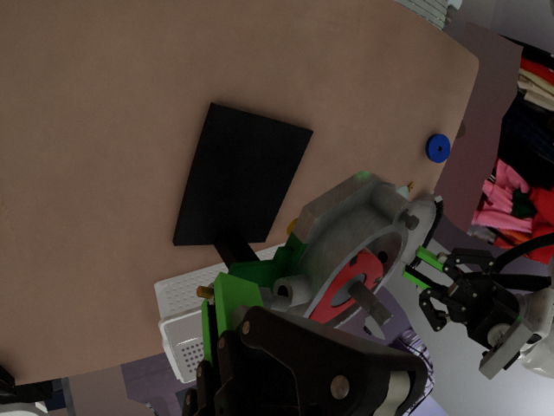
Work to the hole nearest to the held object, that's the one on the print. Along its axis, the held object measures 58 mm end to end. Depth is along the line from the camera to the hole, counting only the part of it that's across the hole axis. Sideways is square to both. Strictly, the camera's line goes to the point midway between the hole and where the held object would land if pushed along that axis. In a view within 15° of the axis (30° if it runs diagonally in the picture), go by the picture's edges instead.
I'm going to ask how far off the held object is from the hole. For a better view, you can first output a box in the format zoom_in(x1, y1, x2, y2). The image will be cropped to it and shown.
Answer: zoom_in(230, 250, 330, 350)
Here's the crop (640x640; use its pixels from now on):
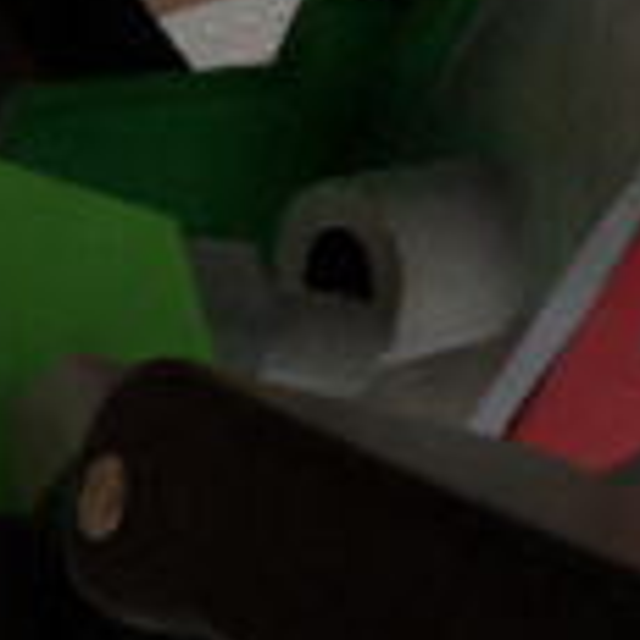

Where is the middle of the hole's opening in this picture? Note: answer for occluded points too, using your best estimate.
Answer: (336, 276)

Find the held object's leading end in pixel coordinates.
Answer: (350, 347)

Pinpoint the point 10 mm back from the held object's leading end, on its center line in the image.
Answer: (269, 337)

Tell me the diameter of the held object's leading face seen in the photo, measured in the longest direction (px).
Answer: 101 px

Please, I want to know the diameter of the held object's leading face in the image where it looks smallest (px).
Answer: 67 px

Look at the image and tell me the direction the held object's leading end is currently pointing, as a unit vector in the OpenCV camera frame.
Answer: [0.77, 0.30, 0.57]

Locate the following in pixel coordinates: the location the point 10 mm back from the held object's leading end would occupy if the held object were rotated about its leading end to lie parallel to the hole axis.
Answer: (267, 364)

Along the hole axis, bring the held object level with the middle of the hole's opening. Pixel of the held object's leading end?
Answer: (384, 340)

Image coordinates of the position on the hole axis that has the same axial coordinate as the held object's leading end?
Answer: (303, 282)

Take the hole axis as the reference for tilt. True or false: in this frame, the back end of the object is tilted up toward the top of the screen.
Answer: True

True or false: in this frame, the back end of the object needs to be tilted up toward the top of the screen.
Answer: False

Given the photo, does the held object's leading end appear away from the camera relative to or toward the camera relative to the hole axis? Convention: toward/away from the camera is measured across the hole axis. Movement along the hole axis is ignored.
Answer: toward

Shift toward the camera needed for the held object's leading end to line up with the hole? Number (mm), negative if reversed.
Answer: -5.2

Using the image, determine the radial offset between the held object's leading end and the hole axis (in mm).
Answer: 9.0 mm

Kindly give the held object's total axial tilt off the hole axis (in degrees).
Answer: 15 deg
